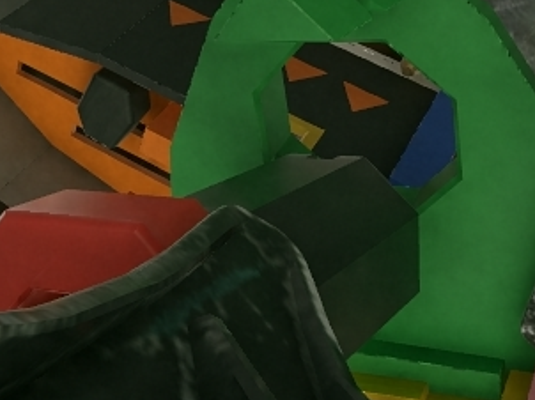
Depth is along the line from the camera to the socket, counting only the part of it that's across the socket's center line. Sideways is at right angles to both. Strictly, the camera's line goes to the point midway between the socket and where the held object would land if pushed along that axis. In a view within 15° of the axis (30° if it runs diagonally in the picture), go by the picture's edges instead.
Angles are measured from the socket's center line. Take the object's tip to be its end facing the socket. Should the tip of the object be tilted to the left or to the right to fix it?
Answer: The tip should be tilted to the left.

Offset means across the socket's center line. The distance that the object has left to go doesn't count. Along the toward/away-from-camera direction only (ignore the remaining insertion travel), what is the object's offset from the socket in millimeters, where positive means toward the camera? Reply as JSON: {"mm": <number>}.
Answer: {"mm": -19.0}

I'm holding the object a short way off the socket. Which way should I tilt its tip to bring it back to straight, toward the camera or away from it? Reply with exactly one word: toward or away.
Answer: toward

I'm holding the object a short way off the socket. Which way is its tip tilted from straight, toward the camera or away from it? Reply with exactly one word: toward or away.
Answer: away

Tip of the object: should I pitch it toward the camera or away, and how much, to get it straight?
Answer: Toward, 16°
